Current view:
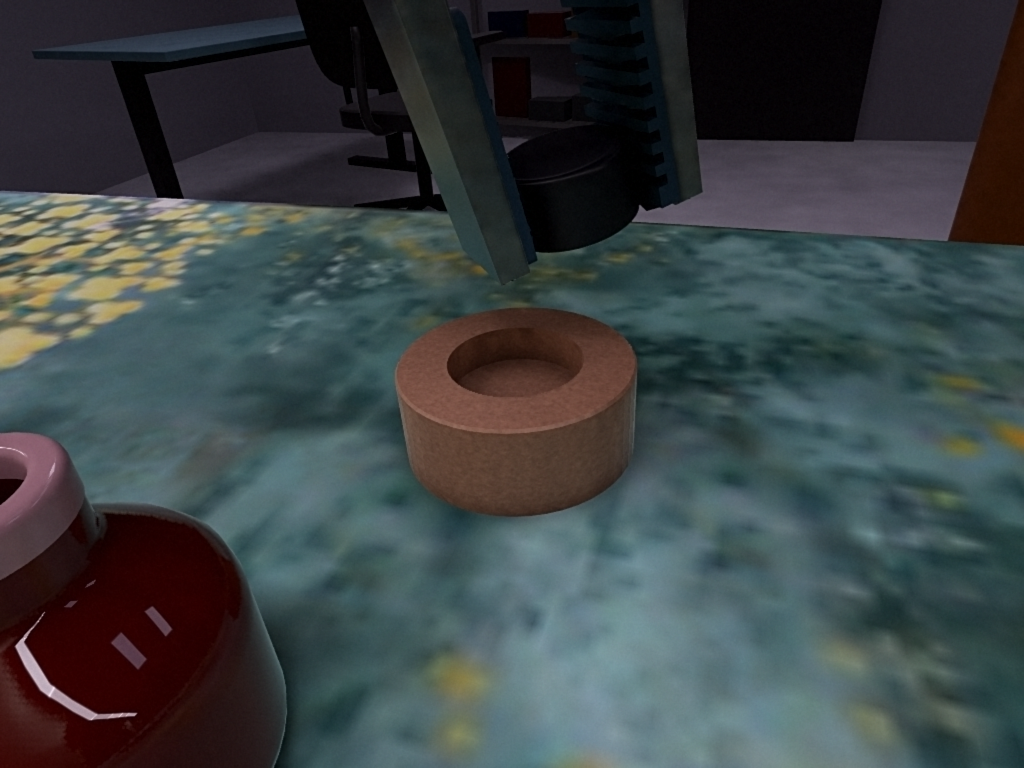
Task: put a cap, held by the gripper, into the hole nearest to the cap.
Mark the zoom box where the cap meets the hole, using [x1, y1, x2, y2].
[410, 60, 860, 510]
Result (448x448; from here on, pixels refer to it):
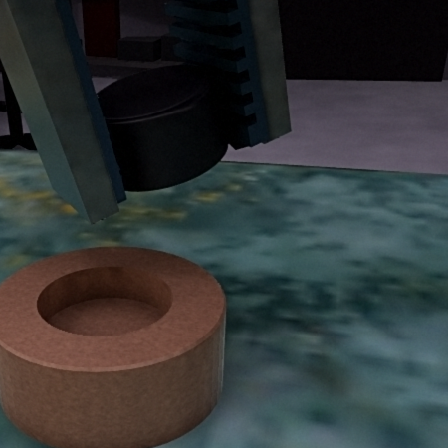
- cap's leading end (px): (163, 158)
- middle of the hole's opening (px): (104, 298)
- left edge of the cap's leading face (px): (100, 173)
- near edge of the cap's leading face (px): (168, 189)
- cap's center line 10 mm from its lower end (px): (151, 110)
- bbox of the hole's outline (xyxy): [37, 266, 173, 335]
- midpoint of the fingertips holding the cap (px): (165, 156)
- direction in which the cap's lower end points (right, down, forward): [0.27, 0.75, 0.60]
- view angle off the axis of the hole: 60°
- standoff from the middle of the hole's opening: 28 mm
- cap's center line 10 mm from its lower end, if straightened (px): (162, 107)
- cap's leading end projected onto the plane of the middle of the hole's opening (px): (164, 280)

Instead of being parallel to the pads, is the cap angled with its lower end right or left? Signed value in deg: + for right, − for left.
0

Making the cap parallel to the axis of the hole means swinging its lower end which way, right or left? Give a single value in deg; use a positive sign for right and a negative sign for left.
-12

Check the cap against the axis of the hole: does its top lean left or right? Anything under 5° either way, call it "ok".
left

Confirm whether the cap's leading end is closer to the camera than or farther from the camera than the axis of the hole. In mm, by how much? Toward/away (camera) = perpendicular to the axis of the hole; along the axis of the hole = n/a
7 mm farther

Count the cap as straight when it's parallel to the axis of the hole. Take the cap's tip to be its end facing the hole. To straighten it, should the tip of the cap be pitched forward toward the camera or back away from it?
The tip should be pitched forward toward the camera.

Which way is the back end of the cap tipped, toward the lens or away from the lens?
Toward the lens
